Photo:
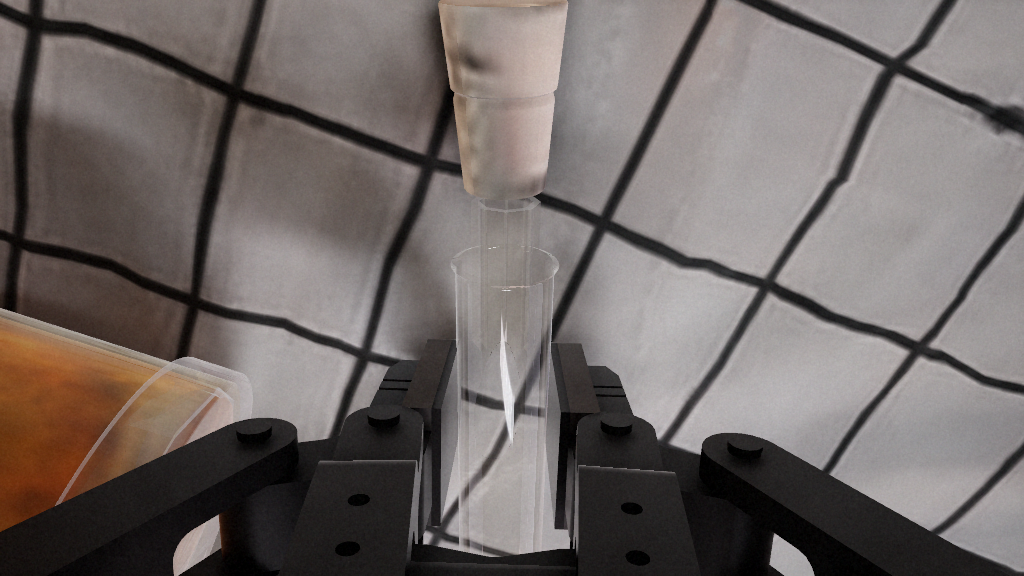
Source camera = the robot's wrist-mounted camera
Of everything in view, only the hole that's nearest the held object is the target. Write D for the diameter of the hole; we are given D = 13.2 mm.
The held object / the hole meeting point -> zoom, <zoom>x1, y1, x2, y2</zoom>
<zoom>360, 70, 700, 410</zoom>
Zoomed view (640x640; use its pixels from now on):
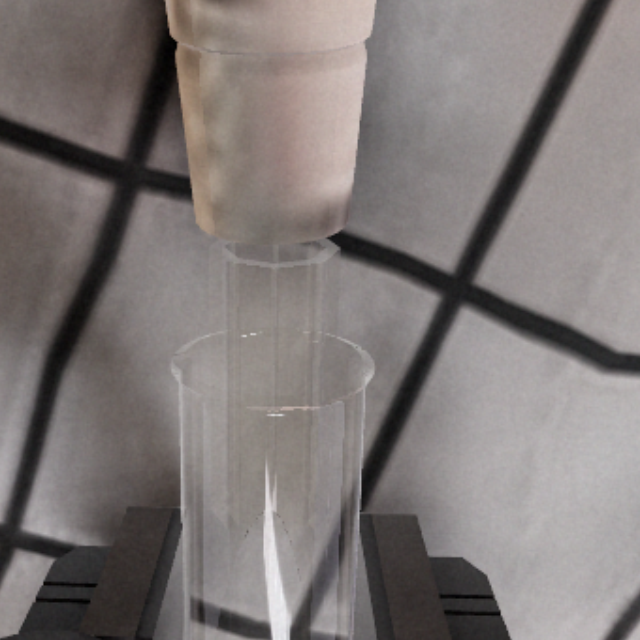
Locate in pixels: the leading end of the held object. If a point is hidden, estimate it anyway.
(274, 247)
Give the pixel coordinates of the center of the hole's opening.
(272, 221)
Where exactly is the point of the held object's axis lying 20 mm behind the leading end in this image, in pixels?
(272, 429)
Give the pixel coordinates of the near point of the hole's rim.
(272, 244)
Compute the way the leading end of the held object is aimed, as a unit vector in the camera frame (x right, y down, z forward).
[0.02, -0.91, -0.42]
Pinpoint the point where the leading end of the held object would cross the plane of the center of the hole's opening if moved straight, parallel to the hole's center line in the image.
(274, 216)
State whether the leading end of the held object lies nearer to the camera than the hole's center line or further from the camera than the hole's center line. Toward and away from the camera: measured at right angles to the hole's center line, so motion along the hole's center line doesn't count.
Further
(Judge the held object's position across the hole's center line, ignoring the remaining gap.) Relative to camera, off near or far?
Far
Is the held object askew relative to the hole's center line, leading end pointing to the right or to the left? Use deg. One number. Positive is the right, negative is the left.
1
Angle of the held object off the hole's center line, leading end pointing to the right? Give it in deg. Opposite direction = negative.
1
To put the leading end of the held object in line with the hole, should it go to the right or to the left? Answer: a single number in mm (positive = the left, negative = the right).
0.2
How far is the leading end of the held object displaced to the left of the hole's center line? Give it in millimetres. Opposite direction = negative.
-0.2
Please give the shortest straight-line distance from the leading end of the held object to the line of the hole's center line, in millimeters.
1.6
